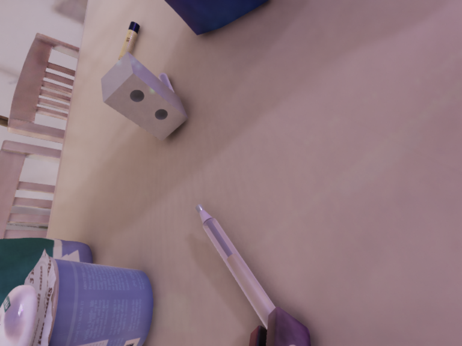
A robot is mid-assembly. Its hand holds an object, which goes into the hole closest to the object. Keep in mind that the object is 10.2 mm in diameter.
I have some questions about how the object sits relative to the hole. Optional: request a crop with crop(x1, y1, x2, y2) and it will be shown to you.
crop(70, 40, 300, 270)
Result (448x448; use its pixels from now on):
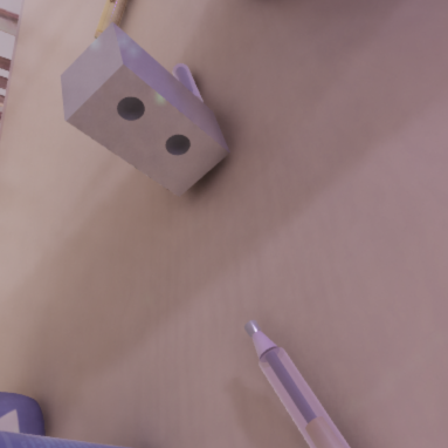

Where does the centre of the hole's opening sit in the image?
[178, 145]

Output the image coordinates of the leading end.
[250, 324]

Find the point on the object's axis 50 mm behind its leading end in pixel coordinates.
[324, 438]

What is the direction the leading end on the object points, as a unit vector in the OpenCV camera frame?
[-0.53, -0.64, 0.56]

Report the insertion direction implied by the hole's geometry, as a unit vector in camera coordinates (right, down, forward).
[-0.34, -0.70, 0.63]

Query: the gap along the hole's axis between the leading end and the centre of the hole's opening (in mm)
117.6 mm

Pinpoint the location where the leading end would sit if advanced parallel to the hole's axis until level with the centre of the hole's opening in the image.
[187, 142]

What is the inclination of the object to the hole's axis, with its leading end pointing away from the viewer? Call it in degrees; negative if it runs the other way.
-1

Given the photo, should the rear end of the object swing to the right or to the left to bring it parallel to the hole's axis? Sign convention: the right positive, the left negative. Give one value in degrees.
-12

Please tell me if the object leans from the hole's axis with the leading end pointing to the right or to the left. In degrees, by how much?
left, 12°
